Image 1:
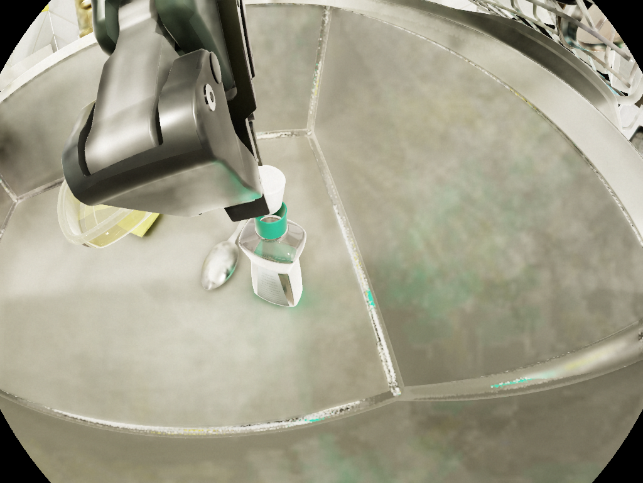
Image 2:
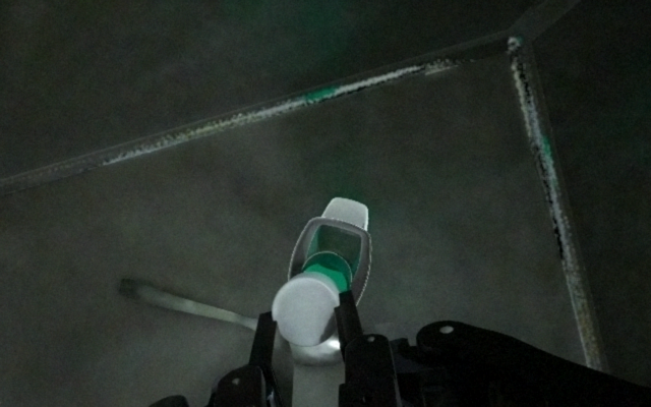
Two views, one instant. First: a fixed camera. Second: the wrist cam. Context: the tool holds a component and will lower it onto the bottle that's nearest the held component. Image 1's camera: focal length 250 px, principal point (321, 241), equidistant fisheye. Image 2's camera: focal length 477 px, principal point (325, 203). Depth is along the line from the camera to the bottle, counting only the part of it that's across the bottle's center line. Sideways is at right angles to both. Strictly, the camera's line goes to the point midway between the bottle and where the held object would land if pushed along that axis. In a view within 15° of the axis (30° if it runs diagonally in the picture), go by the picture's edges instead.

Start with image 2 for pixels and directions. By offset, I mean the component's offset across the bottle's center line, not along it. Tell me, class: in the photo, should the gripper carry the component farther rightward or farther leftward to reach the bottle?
It should carry it farther rightward.

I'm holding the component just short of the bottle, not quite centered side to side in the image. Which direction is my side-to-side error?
Leftward.

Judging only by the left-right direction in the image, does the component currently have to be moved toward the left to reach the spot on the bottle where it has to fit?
No

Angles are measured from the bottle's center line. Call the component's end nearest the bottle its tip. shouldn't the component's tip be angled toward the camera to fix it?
yes

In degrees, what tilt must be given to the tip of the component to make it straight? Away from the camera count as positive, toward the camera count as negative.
-7°

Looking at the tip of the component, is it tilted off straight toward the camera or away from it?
Away

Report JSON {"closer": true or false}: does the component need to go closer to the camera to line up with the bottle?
{"closer": true}
